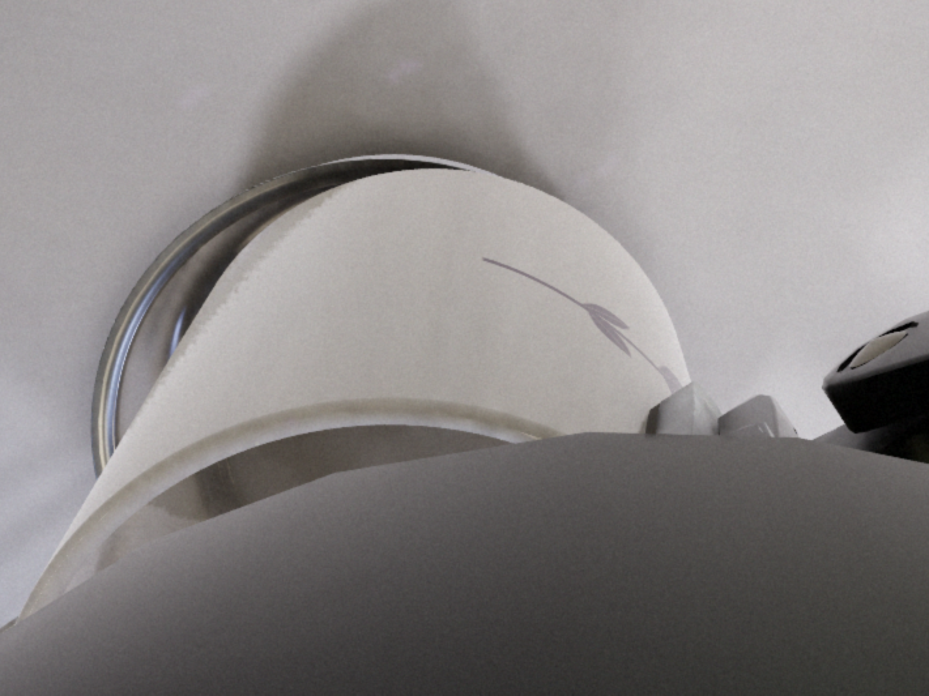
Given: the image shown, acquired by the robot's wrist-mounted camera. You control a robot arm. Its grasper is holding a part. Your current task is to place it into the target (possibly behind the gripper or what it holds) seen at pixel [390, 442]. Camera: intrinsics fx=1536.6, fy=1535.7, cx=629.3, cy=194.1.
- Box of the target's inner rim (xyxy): [109, 177, 664, 684]
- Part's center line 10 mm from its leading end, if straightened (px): (434, 436)
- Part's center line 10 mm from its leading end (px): (434, 436)
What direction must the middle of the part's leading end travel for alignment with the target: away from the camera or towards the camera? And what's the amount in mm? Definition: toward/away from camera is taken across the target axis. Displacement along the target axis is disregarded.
10 mm away
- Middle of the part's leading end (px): (437, 411)
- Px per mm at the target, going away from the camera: 5.5
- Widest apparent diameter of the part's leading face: 505 px
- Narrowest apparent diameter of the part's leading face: 466 px
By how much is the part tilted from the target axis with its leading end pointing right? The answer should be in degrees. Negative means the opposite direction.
0
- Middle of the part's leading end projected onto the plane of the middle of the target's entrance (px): (439, 395)
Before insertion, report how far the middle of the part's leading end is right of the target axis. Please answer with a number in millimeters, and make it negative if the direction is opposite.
7
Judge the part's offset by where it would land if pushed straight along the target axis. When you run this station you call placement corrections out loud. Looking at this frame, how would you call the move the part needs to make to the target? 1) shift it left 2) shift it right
1
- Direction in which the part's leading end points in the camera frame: [-0.07, -0.25, 0.97]
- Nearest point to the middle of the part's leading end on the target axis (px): (387, 460)
